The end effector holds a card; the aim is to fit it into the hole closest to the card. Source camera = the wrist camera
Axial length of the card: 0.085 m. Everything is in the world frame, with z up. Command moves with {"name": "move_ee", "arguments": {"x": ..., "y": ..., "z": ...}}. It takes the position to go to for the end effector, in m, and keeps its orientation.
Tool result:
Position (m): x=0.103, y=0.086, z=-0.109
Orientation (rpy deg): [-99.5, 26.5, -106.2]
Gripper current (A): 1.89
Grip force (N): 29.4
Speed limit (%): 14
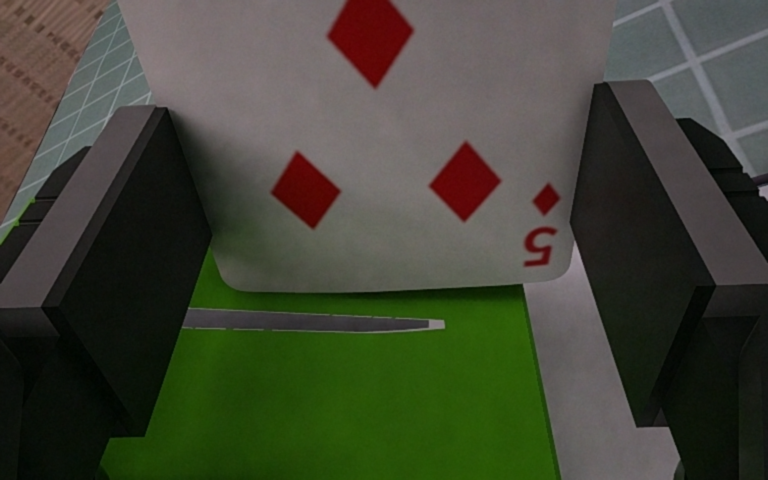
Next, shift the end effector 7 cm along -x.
{"name": "move_ee", "arguments": {"x": 0.033, "y": 0.086, "z": -0.109}}
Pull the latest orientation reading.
[-99.5, 26.5, -106.2]
